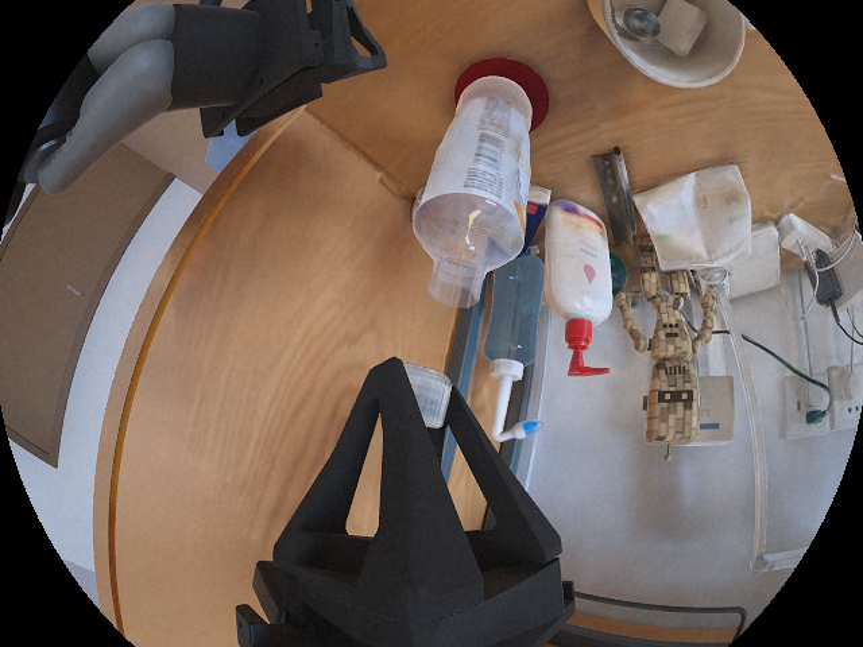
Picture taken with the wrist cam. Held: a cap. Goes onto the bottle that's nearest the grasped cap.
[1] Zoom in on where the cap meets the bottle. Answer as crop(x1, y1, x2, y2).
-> crop(330, 240, 520, 430)
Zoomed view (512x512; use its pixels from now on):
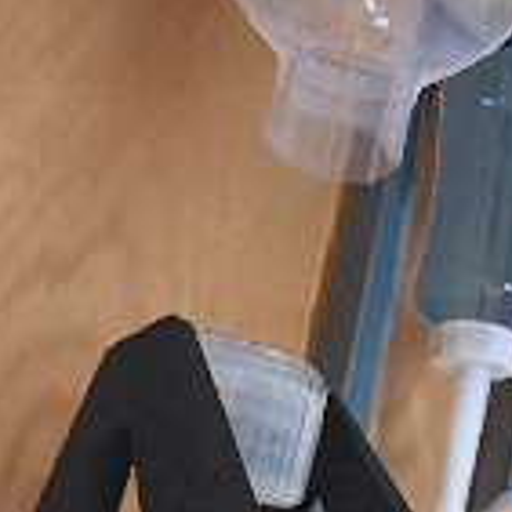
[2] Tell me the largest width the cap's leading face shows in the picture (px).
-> 186 px
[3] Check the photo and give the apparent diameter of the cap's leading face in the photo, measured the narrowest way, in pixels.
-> 41 px
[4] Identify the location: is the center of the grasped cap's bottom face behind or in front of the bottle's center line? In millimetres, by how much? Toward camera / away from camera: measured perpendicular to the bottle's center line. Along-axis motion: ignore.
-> In front, 6.2 mm
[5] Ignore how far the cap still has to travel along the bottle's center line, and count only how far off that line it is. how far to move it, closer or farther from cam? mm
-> farther, 6.2 mm
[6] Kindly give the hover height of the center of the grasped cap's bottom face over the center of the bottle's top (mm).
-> 39.8 mm
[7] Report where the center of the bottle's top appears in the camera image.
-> (330, 150)
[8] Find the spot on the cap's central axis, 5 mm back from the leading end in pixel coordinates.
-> (223, 390)
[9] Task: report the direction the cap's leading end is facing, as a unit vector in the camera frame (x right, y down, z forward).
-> [0.22, -0.90, 0.38]
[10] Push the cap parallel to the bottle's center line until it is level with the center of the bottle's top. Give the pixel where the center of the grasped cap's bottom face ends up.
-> (293, 123)
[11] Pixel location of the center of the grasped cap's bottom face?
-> (231, 357)
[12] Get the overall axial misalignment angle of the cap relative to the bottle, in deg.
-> 1°
